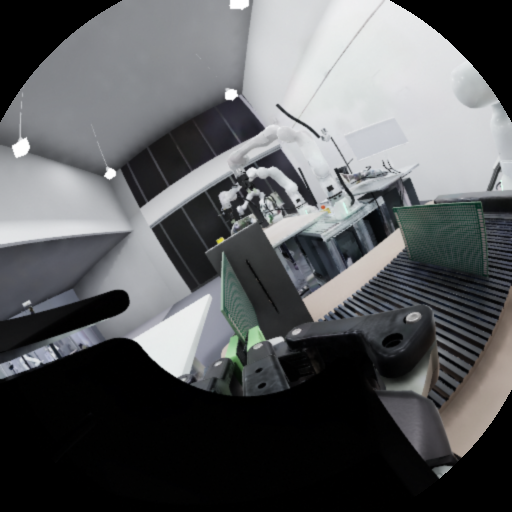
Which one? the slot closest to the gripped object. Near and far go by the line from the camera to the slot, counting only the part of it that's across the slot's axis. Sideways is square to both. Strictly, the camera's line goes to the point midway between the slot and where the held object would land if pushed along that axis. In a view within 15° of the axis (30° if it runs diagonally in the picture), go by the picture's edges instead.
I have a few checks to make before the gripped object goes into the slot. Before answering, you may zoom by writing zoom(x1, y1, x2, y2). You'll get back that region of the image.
zoom(190, 210, 320, 340)
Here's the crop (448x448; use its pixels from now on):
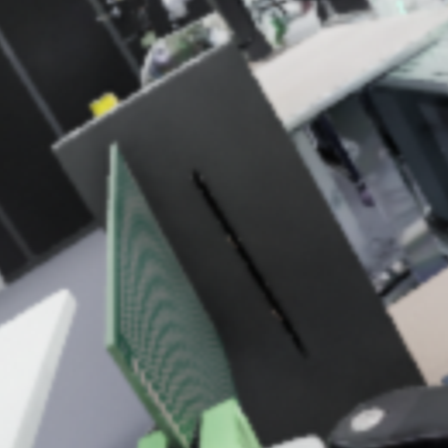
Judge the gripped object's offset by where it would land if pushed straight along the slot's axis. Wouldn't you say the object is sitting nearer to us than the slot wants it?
Yes
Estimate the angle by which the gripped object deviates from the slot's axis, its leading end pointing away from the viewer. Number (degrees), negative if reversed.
-8.2
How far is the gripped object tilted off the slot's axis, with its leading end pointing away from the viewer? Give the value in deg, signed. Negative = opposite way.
-8.2
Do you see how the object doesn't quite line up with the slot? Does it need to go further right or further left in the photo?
It needs to go further right.
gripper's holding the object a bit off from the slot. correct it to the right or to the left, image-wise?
to the right
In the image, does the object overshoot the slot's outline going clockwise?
Yes.
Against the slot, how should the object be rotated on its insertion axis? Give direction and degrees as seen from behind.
Anticlockwise 4.9°
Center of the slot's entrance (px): (252, 269)
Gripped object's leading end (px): (168, 249)
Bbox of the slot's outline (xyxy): [189, 169, 310, 359]
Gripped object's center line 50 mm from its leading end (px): (183, 323)
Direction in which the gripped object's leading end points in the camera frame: [-0.15, -0.27, 0.95]
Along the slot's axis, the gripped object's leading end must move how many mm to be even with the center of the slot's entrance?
Hard to tell from this far: probably 0 to 10 mm. A closer look would help.
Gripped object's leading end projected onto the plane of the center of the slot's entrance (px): (168, 244)
